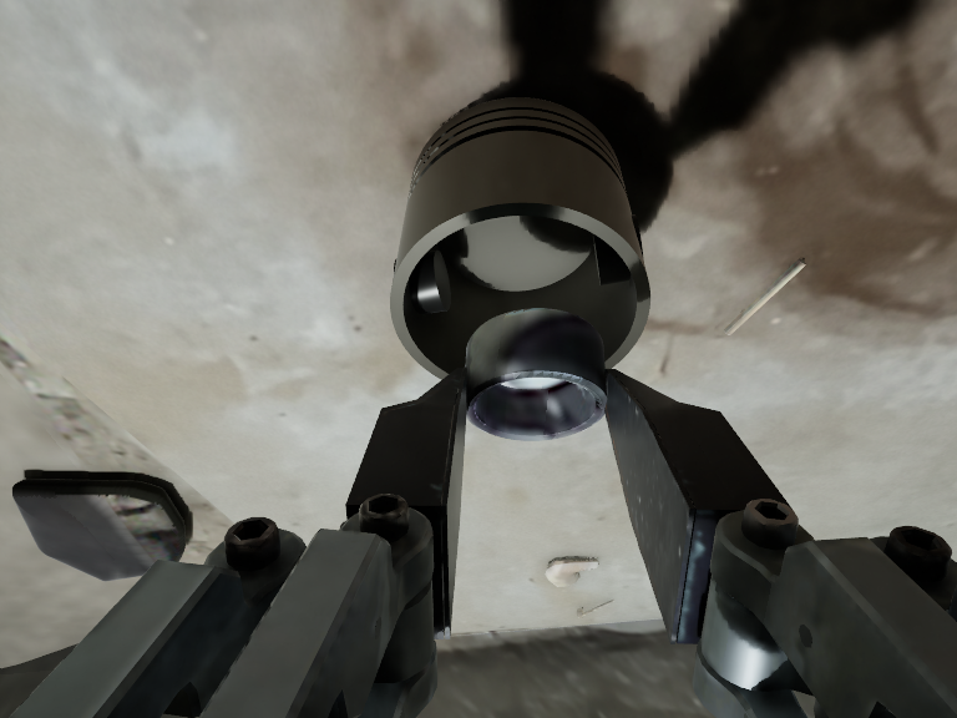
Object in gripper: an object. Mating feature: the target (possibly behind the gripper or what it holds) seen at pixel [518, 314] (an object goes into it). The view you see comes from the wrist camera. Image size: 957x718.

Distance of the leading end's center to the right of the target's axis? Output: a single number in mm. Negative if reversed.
3
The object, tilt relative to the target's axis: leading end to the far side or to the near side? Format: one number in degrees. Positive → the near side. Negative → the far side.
11
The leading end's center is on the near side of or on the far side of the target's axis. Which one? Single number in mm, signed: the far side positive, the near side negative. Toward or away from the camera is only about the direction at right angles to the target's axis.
-3
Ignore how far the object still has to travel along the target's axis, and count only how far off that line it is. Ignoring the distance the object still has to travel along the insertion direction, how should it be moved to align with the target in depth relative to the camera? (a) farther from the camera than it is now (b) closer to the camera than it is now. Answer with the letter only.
a
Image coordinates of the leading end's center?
(534, 347)
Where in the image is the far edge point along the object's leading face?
(535, 382)
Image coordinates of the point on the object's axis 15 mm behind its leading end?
(536, 408)
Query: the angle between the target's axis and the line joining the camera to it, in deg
42°
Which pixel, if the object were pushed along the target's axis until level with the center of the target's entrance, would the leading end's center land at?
(532, 305)
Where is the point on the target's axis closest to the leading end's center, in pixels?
(520, 357)
